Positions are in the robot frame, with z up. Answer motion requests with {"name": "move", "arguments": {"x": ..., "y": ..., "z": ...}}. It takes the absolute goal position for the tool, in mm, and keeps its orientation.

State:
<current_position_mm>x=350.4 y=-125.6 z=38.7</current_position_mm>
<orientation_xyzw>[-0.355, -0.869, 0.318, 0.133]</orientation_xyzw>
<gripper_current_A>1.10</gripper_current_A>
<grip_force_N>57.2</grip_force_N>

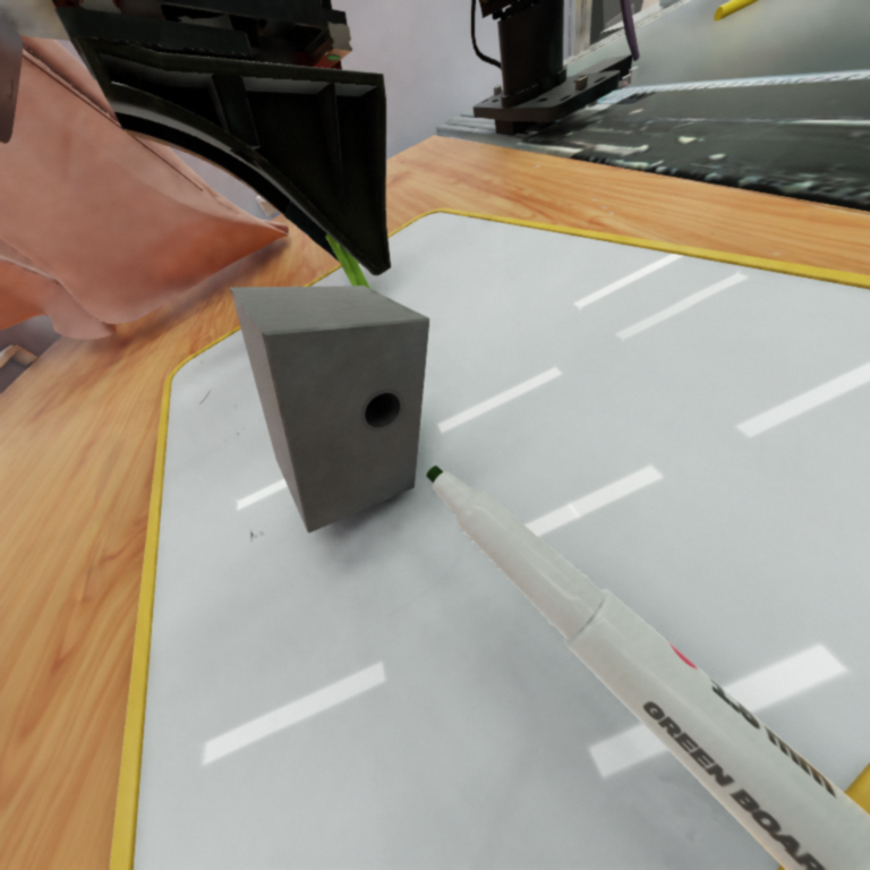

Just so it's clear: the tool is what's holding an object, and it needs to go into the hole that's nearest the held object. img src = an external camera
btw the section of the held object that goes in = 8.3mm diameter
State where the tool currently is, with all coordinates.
x=350.4 y=-125.6 z=38.7
